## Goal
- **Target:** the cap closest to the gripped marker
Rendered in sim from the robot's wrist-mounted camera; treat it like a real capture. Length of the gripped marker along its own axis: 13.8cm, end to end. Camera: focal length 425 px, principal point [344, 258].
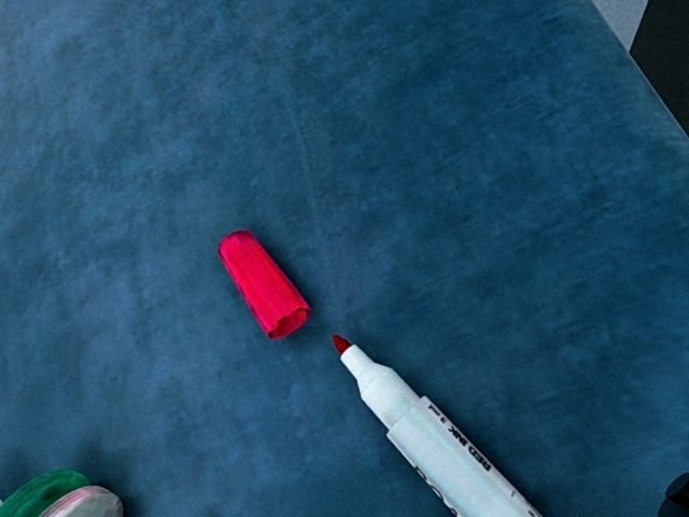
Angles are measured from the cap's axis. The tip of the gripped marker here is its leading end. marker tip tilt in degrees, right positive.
-6

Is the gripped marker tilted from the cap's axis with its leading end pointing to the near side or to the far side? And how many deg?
far side, 3°

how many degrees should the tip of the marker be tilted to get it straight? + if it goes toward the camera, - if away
+3°

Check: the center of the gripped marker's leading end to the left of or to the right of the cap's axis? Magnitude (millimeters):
right, 9.0 mm

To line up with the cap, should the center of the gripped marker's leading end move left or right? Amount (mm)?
left, 9.0 mm

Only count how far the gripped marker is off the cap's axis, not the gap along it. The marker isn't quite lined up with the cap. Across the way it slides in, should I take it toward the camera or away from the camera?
away
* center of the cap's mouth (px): [290, 323]
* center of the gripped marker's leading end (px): [333, 336]
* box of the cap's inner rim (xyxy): [273, 310, 306, 336]
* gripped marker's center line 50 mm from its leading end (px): [454, 468]
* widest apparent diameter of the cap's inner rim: 39 px
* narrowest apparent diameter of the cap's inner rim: 14 px
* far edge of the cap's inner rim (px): [294, 328]
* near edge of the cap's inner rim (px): [285, 318]
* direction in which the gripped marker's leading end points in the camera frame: [-0.65, -0.62, 0.43]
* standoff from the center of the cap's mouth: 13.7 mm
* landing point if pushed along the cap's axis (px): [309, 303]
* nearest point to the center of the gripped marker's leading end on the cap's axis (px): [312, 356]
